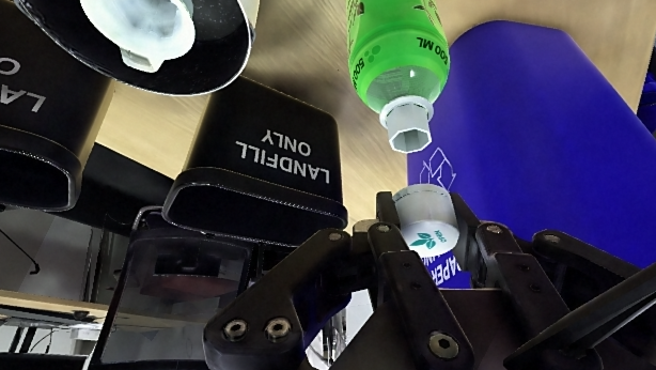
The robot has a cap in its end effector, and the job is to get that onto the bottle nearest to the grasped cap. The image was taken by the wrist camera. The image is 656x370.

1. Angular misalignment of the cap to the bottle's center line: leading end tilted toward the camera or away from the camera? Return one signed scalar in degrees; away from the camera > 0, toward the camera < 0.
13.1
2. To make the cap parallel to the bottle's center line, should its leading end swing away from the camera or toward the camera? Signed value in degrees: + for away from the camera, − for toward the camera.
-13.1
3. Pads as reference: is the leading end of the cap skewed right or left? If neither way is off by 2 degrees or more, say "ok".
ok
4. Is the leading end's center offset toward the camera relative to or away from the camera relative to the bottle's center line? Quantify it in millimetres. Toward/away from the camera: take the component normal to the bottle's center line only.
Toward, 5.9 mm
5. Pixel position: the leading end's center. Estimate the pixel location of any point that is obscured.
(419, 203)
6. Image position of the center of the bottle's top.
(410, 141)
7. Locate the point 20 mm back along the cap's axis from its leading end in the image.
(425, 239)
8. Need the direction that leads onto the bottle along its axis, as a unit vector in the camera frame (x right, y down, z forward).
[-0.03, -0.84, 0.54]
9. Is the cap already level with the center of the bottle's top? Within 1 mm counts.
No
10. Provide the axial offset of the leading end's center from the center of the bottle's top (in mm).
41.9 mm
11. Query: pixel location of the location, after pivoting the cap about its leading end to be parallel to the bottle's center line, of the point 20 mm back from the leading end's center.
(425, 243)
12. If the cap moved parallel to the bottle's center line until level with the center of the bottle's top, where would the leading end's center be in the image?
(408, 135)
